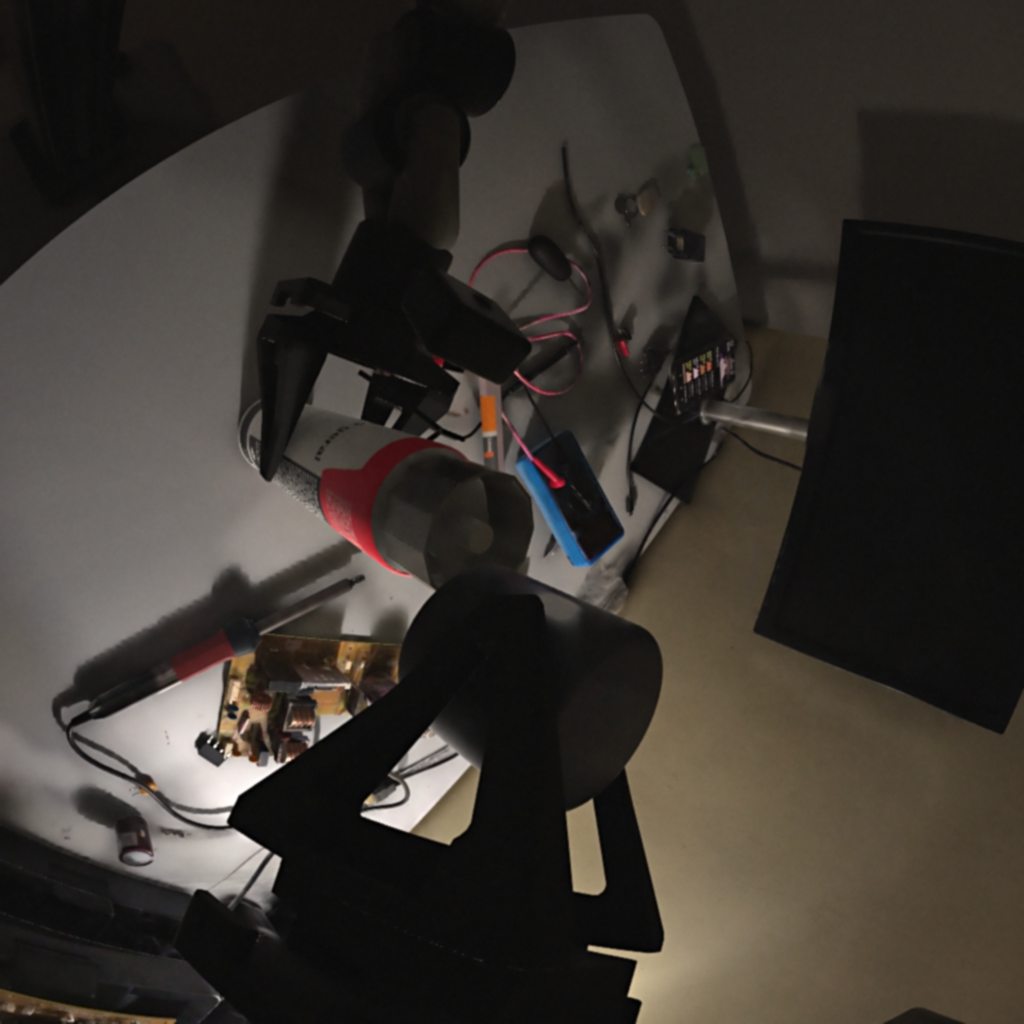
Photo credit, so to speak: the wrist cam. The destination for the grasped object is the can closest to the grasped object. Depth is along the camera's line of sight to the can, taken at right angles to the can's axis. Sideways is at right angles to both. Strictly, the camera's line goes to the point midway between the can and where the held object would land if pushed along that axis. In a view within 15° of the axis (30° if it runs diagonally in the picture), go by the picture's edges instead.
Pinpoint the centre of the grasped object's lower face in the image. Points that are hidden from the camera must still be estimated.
[475, 650]
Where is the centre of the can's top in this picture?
[483, 539]
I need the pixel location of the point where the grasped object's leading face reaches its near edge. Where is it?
[412, 620]
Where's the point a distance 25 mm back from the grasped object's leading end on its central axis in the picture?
[533, 686]
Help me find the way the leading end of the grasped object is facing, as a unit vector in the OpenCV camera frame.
[-0.67, -0.21, 0.72]
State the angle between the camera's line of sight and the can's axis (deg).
45
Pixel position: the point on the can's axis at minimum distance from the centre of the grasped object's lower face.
[530, 562]
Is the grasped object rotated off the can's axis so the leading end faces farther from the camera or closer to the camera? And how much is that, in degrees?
3 degrees farther
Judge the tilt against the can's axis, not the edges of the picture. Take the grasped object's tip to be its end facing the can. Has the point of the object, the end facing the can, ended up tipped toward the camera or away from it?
Away from it
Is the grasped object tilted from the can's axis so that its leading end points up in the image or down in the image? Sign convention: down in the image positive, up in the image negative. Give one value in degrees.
3
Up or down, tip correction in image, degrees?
Up 3°
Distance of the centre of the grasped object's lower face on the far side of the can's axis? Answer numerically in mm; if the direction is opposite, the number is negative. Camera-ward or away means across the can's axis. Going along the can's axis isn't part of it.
-0.7
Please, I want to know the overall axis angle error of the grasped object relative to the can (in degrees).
4
